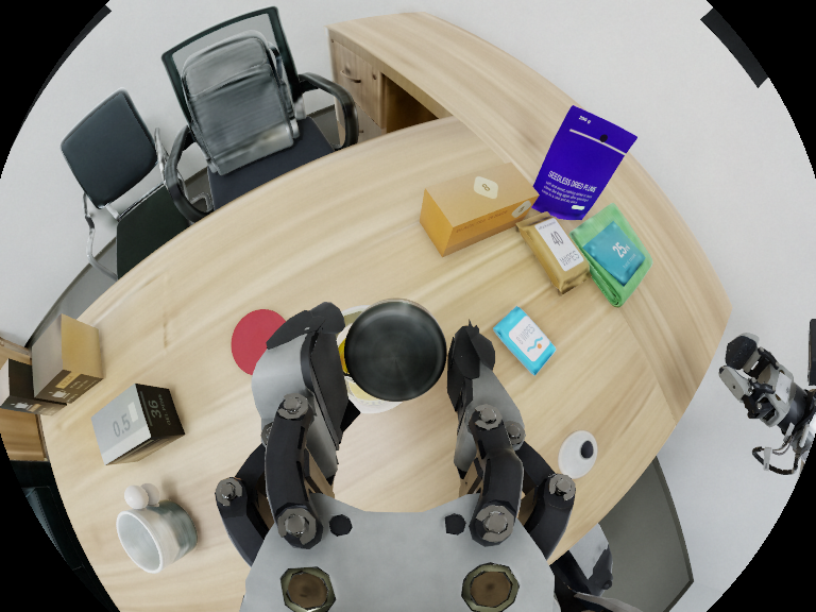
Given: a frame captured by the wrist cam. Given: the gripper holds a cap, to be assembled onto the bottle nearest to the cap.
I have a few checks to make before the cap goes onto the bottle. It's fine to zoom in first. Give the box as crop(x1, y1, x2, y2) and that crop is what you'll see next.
crop(280, 210, 510, 440)
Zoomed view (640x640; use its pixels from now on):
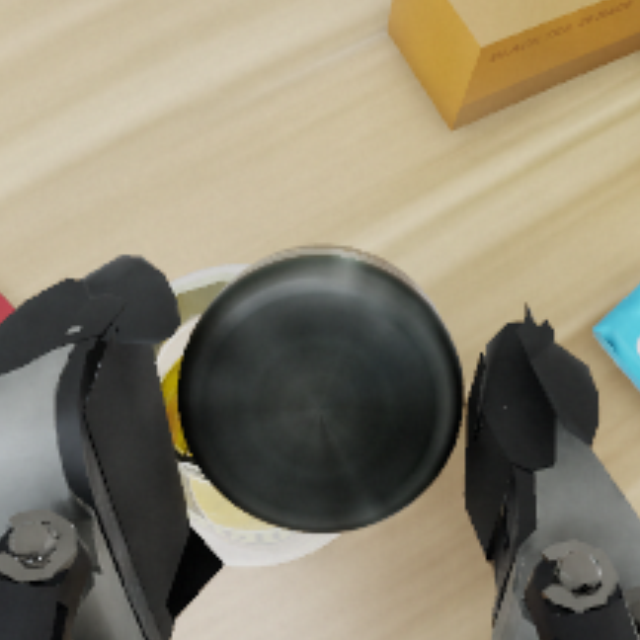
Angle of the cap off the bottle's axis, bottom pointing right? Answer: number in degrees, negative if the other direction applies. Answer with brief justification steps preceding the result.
Bottom at [322, 373]
10 mm back along its center line: [321, 389]
If it were straight, that would be at [324, 360]
The difference has a component of 2.8 px left
At about 6.78 px/mm, that's 2.8 / 6.78 = 0.4 mm
Its tail end leans asin(0.4 / 10) = 2° that way, so its bottom points right
Final answer: 2
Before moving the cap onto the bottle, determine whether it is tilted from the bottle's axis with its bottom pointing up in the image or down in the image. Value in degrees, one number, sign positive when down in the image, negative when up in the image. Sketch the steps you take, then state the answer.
Bottom at [322, 373]
10 mm back along its center line: [321, 389]
If it were straight, that would be at [324, 360]
The difference has a component of 28.4 px down in the image
At about 6.64 px/mm, that's 28.4 / 6.64 = 4.3 mm
Its tail end leans asin(4.3 / 10) = 25° that way, so its bottom points up in the image
Final answer: -25
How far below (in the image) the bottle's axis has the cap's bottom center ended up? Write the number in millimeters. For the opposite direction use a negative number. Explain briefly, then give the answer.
Bottom at [322, 373], bottle at [226, 370]
Gap along the axis ≈ 11.2 mm
Pushed straight on, it lands at [321, 385]
Its miss has a component of 13.8 px down in the image
Scale that way ≈ 5.67 px/mm
Offset = 13.8 / 5.67 = 2.4 mm
Final answer: 2.4
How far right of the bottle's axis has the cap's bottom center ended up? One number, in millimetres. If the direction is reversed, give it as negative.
16.6
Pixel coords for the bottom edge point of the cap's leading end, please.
[323, 493]
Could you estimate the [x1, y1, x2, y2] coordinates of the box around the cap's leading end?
[194, 244, 451, 492]
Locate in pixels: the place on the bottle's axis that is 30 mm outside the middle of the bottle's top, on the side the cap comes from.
[206, 327]
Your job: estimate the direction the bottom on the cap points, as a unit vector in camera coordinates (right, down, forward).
[-0.01, -0.12, 0.99]
